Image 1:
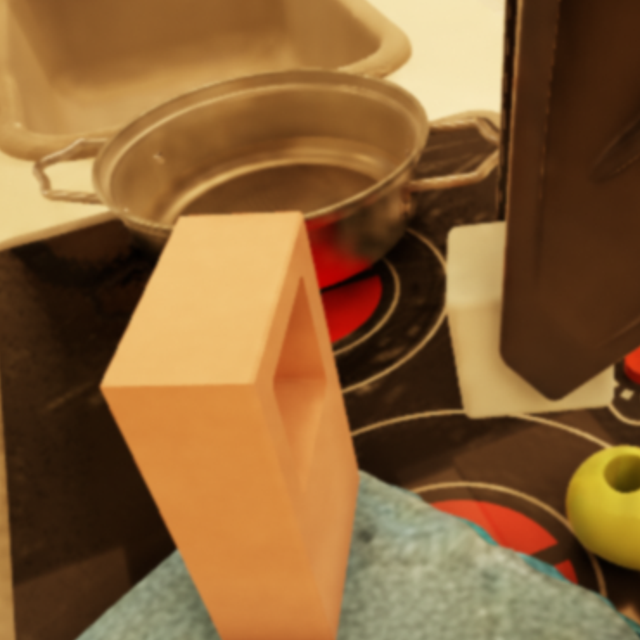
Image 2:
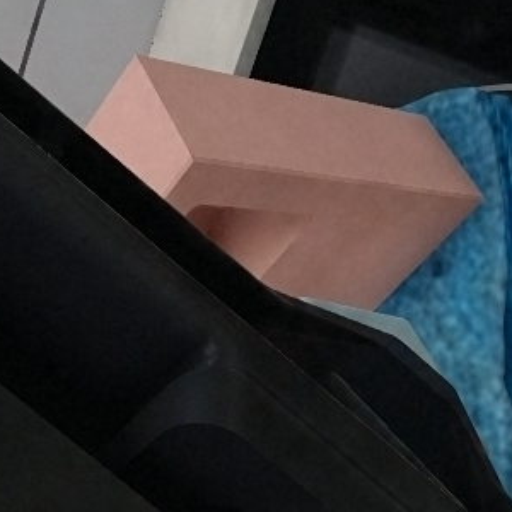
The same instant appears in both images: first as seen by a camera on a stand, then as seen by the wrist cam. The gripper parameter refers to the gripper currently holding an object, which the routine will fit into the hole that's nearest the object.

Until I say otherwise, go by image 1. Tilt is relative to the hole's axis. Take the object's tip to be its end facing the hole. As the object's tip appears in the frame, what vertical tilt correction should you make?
Tip tilted up
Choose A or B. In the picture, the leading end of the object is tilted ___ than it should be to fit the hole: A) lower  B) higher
A
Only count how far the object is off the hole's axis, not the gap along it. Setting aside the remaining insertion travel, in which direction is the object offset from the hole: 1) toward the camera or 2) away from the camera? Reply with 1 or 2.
2
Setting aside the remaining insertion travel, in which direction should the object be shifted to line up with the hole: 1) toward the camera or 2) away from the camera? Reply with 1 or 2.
1
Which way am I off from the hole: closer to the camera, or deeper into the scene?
Deeper into the scene.
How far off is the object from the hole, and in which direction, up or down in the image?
9 mm up
